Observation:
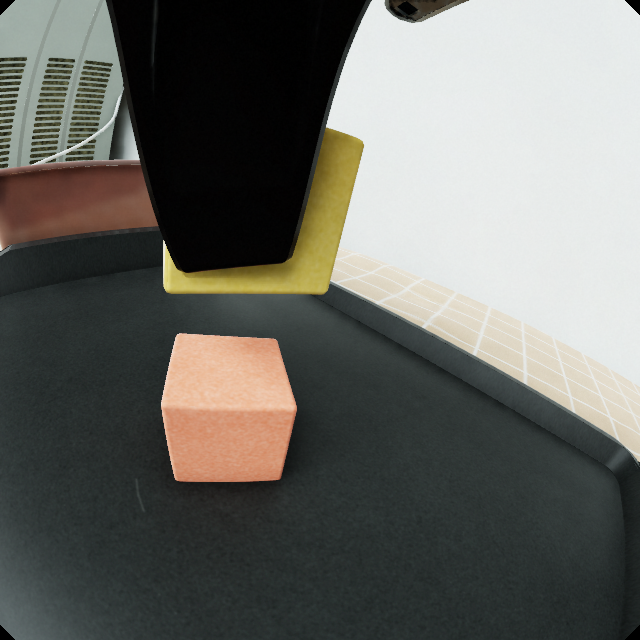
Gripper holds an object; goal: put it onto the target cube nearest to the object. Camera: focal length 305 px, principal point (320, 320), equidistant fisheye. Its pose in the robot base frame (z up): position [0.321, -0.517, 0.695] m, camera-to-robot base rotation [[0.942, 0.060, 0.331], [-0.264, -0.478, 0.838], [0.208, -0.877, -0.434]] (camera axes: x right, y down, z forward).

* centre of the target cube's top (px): (228, 365)
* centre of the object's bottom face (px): (233, 267)
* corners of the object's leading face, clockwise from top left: (163, 245), (275, 251), (328, 297), (163, 296)
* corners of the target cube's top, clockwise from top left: (176, 331), (277, 336), (298, 407), (159, 404)
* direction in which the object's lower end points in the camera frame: [-0.22, 0.88, 0.42]
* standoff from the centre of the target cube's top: 29.1 mm
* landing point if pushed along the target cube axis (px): (225, 364)
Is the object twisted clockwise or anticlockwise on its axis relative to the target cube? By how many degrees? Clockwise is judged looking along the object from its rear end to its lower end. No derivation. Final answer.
12° anticlockwise
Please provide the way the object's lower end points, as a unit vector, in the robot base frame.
[-0.02, -0.01, -1.00]
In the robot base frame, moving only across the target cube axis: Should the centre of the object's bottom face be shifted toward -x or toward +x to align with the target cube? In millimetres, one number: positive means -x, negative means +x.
-0.6
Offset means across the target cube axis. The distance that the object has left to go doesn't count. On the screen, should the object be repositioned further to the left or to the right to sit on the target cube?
It should be repositioned further to the right.
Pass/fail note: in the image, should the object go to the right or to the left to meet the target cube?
To the right
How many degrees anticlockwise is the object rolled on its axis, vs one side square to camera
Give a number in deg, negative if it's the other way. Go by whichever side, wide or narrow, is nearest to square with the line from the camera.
15
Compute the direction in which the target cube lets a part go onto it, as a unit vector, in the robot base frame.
[0.00, 0.00, -1.00]
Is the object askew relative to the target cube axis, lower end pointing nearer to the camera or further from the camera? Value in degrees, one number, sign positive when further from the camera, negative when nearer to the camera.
0
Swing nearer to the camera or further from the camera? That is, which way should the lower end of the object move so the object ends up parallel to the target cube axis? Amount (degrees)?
0°
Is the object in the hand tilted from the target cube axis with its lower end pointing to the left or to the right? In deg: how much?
1° left
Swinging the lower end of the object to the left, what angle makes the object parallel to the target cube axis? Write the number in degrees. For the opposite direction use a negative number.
-1
